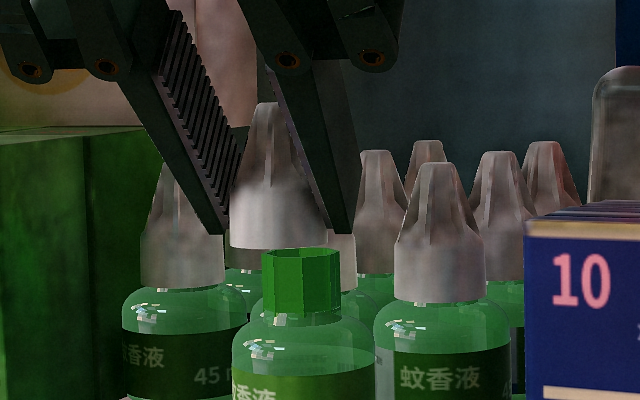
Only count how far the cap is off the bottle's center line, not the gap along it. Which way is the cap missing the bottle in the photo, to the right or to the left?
It's missing it to the left.
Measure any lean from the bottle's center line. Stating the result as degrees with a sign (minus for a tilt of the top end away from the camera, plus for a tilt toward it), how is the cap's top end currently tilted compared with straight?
-1.6°
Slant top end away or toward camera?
toward
